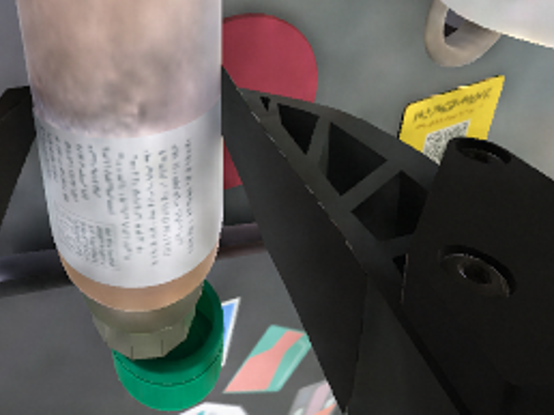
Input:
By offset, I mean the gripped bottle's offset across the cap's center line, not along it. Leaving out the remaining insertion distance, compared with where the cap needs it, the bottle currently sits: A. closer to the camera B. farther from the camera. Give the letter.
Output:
A
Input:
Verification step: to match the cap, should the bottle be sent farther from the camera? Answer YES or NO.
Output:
YES
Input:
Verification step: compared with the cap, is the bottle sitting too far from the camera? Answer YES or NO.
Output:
NO
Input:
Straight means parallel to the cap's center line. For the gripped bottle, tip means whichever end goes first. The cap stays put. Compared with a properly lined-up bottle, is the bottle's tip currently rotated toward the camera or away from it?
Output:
The tip is rotated 4° away from the camera.
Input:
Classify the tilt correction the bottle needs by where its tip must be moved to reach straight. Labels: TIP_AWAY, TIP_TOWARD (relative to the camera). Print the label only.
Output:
TIP_TOWARD
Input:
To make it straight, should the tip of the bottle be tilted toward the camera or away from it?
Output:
The tip should be tilted 4° toward the camera.
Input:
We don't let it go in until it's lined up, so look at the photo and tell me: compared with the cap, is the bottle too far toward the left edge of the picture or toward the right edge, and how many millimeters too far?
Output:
Toward the left edge, 7.1 mm
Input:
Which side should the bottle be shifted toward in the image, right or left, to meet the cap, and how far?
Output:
Right, 7.1 mm
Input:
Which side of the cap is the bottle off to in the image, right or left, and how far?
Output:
Left, 7.1 mm
